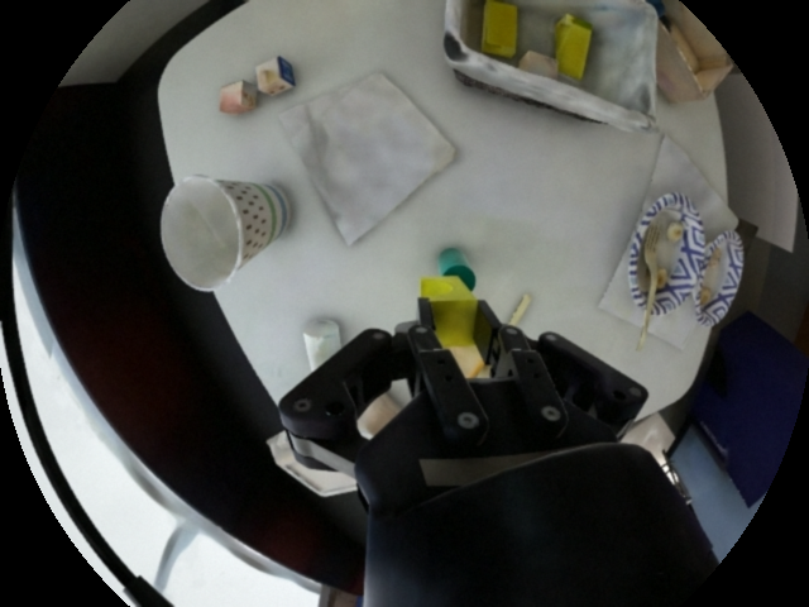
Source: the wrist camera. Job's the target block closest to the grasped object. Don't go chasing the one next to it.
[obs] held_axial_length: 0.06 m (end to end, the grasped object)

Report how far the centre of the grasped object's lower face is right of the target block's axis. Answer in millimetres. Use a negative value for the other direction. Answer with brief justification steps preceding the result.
Leading end at [439, 294], target block at [458, 282]
Gap along the axis ≈ 10.7 mm
Pushed straight on, it lands at [438, 289]
Its miss has a component of 21.6 px left
Scale that way ≈ 1.24 px/mm
Offset = 21.6 / 1.24 = 17.4 mm
Answer: -17.4
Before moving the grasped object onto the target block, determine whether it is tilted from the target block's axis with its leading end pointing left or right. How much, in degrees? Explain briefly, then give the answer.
Leading end at [439, 294]
50 mm back along its center line: [449, 318]
If it were straight, that would be at [443, 326]
The difference has a component of 7.3 px right
At about 1.63 px/mm, that's 7.3 / 1.63 = 4.5 mm
Its back end leans asin(4.5 / 50) = 5° that way, so its leading end points left
Answer: left, 5 degrees
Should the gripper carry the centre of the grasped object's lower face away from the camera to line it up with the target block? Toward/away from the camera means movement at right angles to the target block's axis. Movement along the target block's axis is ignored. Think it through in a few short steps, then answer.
Leading end at [439, 294], target block at [458, 282]
Gap along the axis ≈ 10.7 mm
Pushed straight on, it lands at [438, 289]
Its miss has a component of 2.1 px away from the camera
Scale that way ≈ 1.15 px/mm
Offset = 2.1 / 1.15 = 1.8 mm
Answer: no
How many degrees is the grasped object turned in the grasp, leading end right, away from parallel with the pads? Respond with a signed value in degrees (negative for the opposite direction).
1
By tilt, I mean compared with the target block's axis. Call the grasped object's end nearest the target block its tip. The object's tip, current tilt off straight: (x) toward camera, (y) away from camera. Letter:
y
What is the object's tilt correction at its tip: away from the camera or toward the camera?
The tip needs 5° toward the camera.
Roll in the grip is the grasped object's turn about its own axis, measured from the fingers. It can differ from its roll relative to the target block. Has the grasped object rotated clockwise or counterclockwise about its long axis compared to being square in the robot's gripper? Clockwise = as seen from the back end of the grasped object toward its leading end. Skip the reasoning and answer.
counterclockwise
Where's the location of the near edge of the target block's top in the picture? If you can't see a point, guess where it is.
[454, 265]
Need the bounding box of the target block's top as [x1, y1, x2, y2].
[441, 265, 476, 298]
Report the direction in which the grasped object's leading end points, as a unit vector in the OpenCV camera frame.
[-0.01, -0.32, 0.95]
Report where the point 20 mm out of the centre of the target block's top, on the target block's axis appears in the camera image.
[462, 291]
